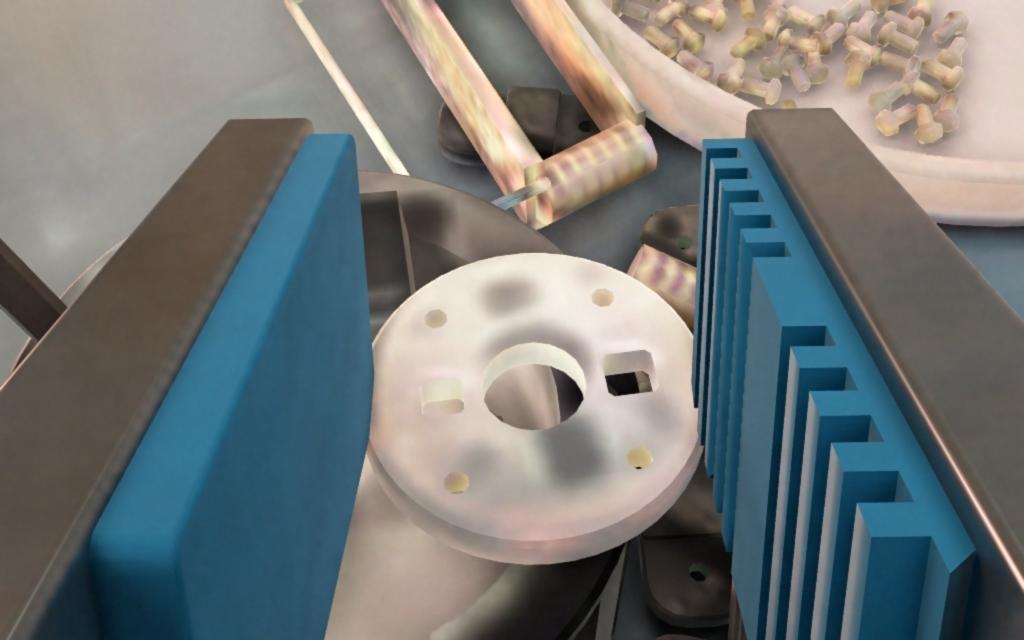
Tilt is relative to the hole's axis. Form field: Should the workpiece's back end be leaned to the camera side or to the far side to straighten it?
The back end should be leaned 5° to the camera side.

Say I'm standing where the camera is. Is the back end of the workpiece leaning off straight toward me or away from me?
Away

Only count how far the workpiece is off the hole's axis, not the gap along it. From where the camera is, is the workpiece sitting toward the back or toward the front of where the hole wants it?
front

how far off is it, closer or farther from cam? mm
closer, 3 mm

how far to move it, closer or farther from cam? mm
farther, 3 mm

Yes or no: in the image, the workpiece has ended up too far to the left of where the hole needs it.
No

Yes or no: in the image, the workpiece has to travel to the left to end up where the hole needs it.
Yes

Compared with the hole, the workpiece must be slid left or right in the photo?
Left
